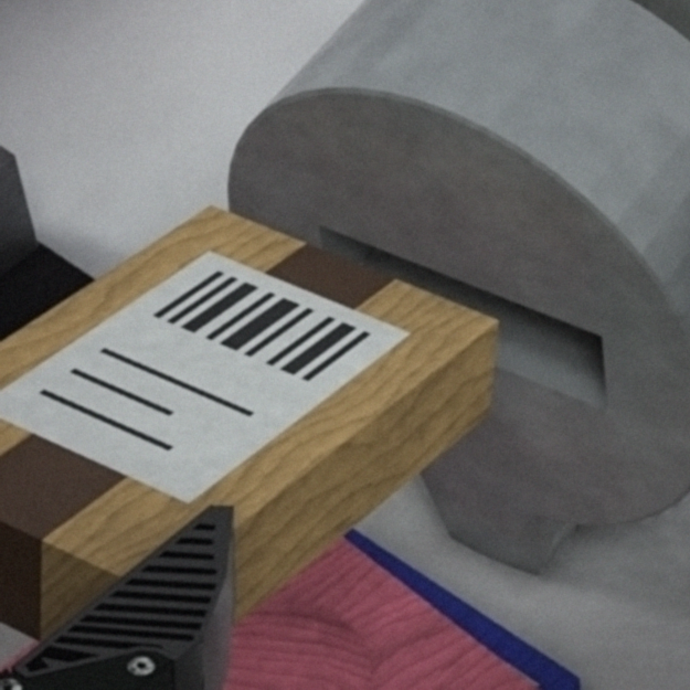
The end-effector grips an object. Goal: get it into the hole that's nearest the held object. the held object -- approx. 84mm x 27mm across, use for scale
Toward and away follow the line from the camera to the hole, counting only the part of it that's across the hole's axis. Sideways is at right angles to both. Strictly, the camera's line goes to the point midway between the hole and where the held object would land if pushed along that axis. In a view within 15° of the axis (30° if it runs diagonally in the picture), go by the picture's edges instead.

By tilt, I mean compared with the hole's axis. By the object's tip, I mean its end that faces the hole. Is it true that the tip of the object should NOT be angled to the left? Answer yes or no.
no

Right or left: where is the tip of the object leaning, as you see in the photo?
right

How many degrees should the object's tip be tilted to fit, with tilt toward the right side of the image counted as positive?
-9°

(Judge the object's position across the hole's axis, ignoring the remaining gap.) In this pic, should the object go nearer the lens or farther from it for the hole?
Farther

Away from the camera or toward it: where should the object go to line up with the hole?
Away from it

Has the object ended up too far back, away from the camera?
No

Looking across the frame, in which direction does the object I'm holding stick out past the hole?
To the left.

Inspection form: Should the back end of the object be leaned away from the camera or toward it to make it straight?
The back end should be leaned 15° away from the camera.

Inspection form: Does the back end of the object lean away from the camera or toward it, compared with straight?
The back end leans 15° toward the camera.
